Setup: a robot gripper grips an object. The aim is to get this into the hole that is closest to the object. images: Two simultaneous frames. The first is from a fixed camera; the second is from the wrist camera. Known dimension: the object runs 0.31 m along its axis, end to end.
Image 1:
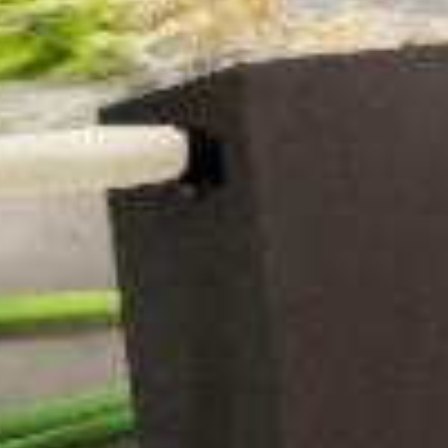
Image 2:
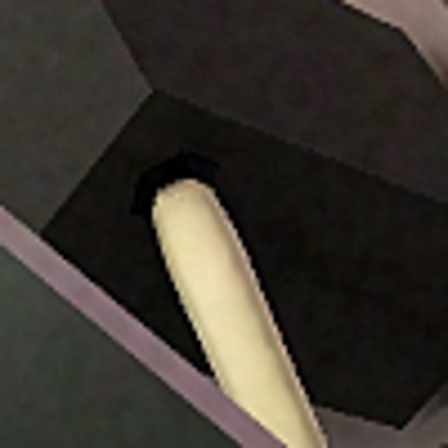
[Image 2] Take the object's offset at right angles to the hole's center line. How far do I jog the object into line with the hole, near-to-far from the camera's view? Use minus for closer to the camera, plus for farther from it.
+2 mm
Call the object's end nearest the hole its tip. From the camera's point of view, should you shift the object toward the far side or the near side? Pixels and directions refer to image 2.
The far side
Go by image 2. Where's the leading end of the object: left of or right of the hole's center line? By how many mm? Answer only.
0 mm
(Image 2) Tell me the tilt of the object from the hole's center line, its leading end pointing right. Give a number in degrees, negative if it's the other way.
+4
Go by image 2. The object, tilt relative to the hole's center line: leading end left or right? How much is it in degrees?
right, 4°
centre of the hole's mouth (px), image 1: (198, 165)
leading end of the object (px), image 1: (184, 151)
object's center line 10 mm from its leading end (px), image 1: (105, 157)
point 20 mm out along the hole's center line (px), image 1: (47, 185)
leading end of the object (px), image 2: (177, 192)
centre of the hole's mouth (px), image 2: (174, 187)
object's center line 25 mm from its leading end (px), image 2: (261, 386)
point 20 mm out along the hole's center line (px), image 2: (253, 331)
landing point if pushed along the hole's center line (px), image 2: (167, 175)
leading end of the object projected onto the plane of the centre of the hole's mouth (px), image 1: (202, 149)
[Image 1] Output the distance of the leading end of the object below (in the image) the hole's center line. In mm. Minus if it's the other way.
-2
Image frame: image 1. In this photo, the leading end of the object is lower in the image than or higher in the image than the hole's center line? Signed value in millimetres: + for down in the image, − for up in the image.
-2
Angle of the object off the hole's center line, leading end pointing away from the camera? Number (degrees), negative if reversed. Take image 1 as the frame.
-3
